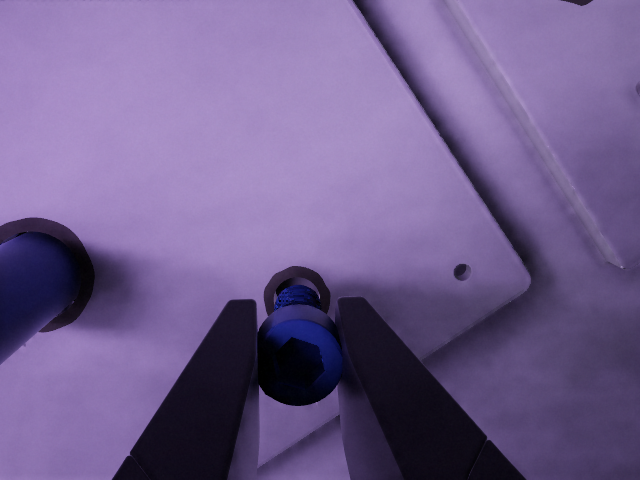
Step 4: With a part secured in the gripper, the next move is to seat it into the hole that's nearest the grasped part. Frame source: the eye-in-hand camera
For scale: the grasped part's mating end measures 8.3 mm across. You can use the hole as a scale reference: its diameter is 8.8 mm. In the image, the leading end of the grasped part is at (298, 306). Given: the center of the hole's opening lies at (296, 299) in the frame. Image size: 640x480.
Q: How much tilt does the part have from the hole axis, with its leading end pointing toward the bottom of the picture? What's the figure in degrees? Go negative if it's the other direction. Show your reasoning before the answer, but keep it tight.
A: Leading end at (298, 306)
20 mm back along its center line: (298, 341)
If it were straight, that would be at (298, 342)
The difference has a component of 1.6 px toward the top of the picture
At about 6.44 px/mm, that's 1.6 / 6.44 = 0.2 mm
Its tail end leans asin(0.2 / 20) = 1° that way, so its leading end points toward the bottom of the picture
Answer: 1

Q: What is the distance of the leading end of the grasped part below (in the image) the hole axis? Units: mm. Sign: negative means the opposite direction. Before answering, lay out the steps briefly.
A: Leading end at (298, 306), hole at (296, 299)
Gap along the axis ≈ 10.4 mm
Pushed straight in, it lands at (297, 291)
Its miss has a component of 8.5 px toward the top of the picture
Scale that way ≈ 5.11 px/mm
Offset = 8.5 / 5.11 = 1.7 mm
Answer: -1.7

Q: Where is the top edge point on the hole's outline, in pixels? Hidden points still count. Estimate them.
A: (296, 276)

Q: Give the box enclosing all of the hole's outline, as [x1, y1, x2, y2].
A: [273, 277, 320, 321]

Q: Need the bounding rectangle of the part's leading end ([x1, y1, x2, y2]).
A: [274, 283, 321, 328]

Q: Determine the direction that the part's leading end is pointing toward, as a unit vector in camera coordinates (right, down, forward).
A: [-0.03, -0.17, 0.98]

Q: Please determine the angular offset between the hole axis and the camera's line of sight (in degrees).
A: 15°

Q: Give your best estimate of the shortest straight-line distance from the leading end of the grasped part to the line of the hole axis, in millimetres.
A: 1.7 mm
